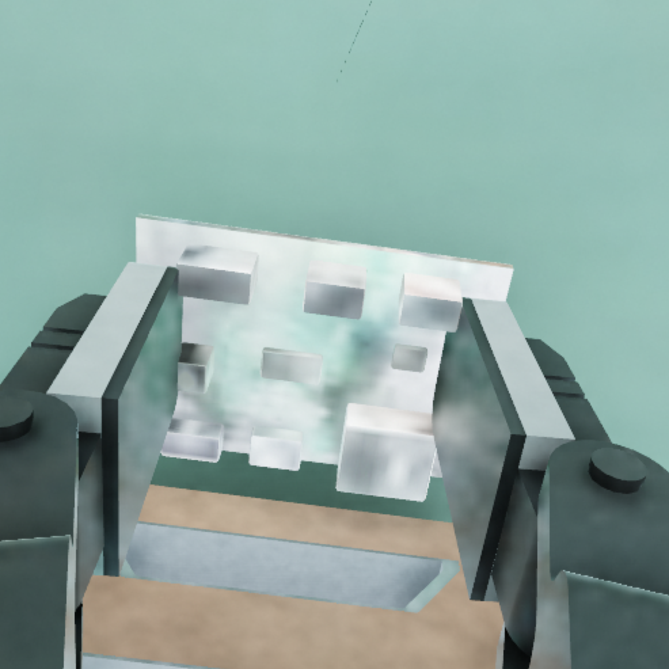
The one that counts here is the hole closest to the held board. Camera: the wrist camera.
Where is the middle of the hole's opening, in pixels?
(273, 565)

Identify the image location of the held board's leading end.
(299, 471)

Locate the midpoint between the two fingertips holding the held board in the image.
(312, 362)

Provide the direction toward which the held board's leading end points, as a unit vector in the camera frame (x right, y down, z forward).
[-0.13, 0.86, 0.50]

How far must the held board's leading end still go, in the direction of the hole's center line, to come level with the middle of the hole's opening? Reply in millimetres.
17 mm

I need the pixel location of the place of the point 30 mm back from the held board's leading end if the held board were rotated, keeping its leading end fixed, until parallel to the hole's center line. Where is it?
(320, 300)

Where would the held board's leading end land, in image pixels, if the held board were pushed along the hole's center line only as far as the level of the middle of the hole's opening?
(288, 551)

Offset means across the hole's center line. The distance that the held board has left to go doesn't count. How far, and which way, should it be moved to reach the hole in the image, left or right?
2 mm left

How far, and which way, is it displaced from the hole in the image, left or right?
2 mm right

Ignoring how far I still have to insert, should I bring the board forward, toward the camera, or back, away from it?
I should bring it forward.

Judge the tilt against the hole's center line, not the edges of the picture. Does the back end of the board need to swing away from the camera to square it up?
Yes

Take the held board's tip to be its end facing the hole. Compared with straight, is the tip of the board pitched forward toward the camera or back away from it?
The tip is pitched back away from the camera.
